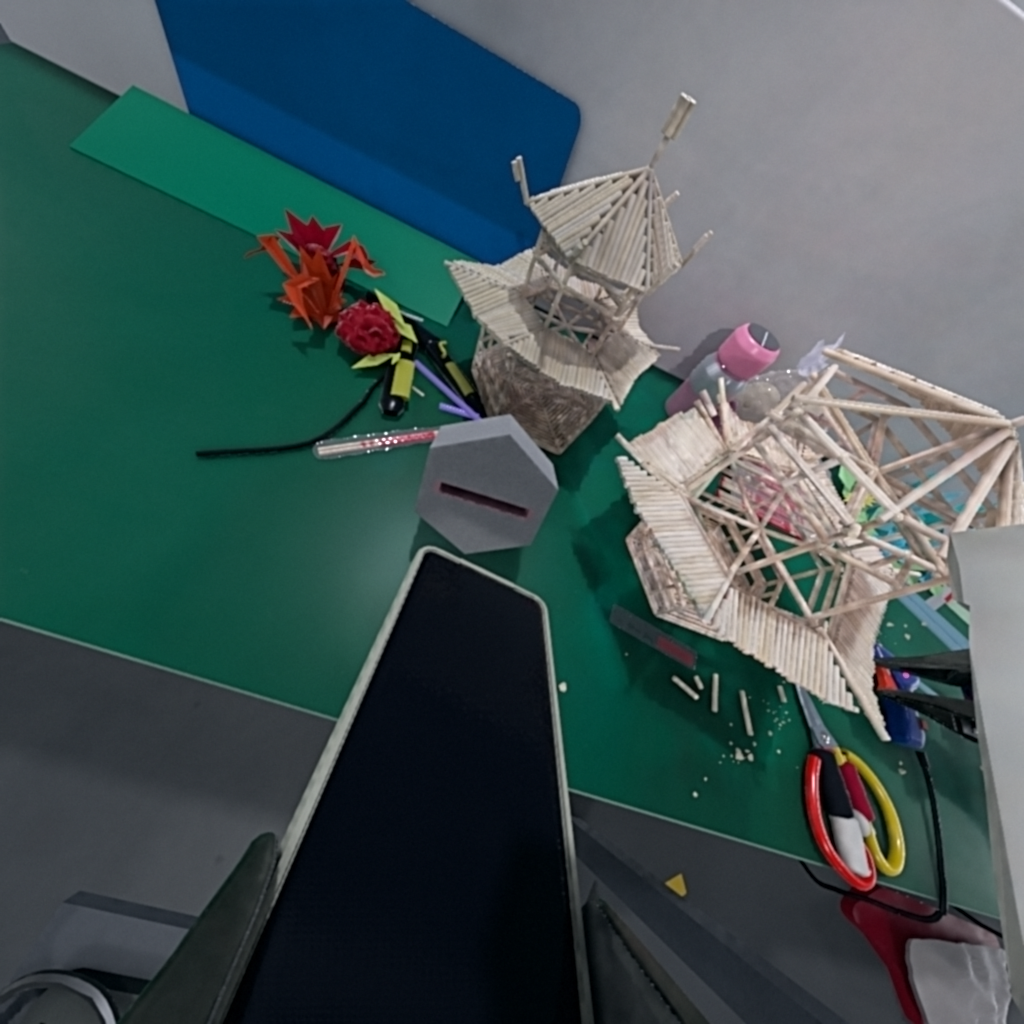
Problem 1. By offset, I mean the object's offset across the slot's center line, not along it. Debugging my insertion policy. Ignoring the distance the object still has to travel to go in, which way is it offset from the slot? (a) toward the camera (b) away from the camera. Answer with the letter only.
a

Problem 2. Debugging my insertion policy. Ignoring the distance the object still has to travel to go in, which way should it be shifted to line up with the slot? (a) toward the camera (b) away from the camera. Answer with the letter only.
b

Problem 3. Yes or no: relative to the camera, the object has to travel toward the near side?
No

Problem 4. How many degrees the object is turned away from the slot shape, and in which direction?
11° clockwise

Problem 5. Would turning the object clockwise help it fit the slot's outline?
No.

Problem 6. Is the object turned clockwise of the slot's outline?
Yes.

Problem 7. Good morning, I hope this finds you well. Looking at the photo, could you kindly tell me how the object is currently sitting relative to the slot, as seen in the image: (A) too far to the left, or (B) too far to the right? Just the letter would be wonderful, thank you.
B

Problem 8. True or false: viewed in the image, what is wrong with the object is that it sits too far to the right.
True

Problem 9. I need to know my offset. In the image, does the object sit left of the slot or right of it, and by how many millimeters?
Right of it, 5 mm

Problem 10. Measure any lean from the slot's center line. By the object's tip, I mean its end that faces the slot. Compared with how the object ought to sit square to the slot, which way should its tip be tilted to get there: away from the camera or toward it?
Toward it

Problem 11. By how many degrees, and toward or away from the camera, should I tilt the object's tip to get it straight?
6 degrees, toward the camera.

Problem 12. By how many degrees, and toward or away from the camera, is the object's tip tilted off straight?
6 degrees, away from the camera.
